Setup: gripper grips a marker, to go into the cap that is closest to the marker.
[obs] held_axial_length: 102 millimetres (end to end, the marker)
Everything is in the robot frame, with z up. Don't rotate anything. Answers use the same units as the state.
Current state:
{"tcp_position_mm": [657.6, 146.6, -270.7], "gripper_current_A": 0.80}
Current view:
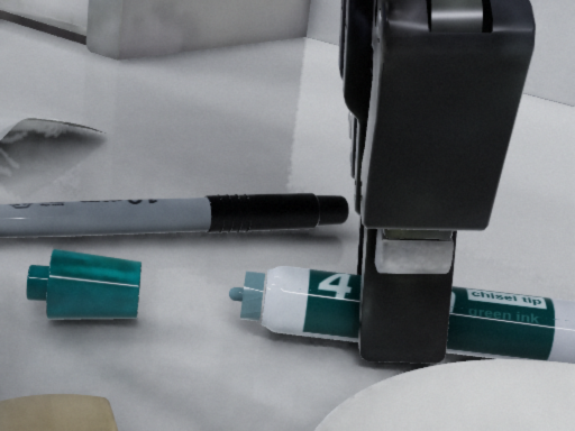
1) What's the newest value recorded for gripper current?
0.80 A
